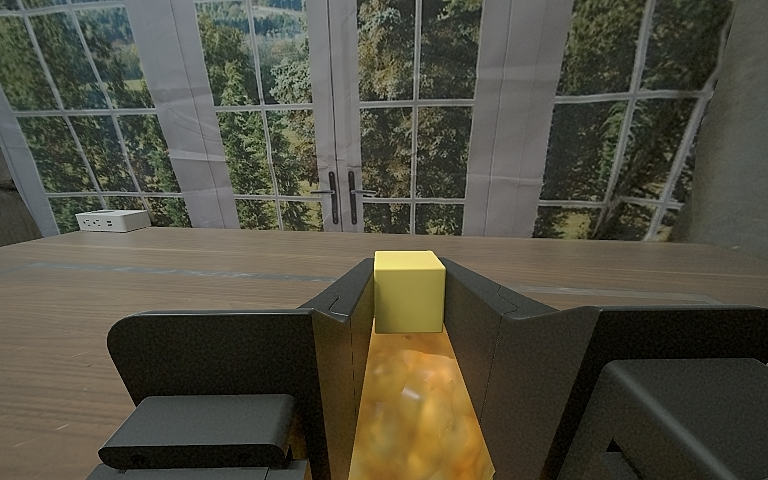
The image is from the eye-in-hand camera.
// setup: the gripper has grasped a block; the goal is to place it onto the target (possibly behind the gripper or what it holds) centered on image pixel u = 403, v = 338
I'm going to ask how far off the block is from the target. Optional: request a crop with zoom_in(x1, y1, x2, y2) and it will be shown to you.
zoom_in(330, 190, 490, 350)
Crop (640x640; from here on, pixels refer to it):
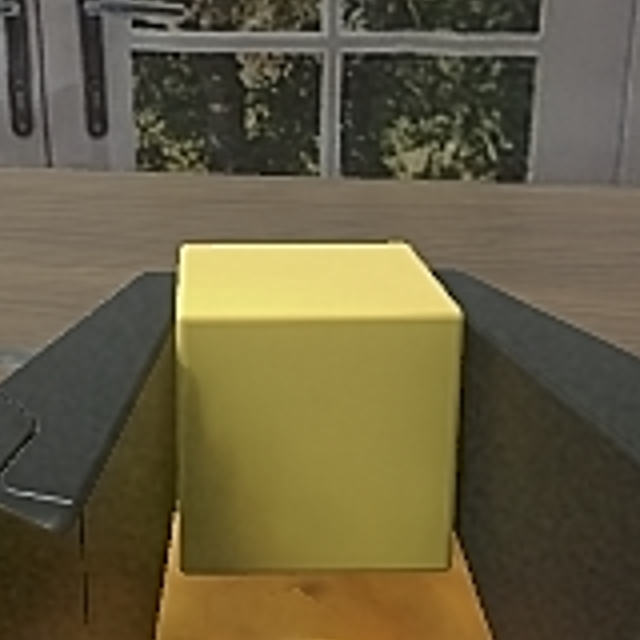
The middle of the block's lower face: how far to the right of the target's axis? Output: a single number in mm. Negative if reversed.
1
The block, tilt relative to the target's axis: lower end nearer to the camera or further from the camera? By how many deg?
Nearer, 5°
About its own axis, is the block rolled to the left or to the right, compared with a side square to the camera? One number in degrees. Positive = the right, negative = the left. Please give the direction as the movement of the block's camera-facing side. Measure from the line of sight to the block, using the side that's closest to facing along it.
6
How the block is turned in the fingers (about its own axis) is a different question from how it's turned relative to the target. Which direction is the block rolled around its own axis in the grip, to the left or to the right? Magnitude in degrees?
0°
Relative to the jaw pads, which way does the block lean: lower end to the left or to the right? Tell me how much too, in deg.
0°
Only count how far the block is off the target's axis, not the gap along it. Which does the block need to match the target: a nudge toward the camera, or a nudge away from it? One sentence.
It needs a nudge toward the camera.
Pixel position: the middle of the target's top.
[295, 592]
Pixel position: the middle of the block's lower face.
[302, 509]
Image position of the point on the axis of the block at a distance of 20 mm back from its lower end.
[306, 319]
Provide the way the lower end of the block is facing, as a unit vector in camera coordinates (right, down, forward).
[0.00, 0.98, 0.20]
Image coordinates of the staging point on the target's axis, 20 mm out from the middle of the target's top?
[298, 407]
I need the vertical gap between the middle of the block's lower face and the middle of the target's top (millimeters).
6 mm
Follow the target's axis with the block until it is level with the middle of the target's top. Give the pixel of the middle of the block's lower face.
[302, 556]
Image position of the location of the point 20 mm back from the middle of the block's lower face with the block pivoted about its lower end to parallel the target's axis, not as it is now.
[305, 326]
